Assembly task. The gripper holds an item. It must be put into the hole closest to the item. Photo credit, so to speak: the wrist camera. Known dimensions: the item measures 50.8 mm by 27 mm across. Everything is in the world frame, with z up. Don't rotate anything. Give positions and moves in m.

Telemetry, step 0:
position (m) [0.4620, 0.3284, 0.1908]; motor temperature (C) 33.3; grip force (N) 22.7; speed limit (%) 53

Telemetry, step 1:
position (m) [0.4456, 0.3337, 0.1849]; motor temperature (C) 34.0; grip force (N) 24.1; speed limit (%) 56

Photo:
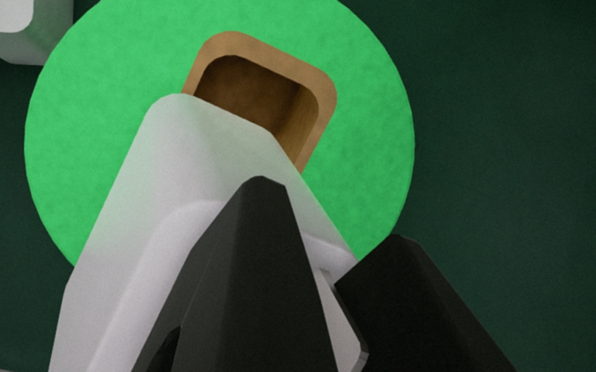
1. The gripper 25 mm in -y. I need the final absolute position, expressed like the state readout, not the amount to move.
[0.4456, 0.3087, 0.1849]

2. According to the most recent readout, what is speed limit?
56%
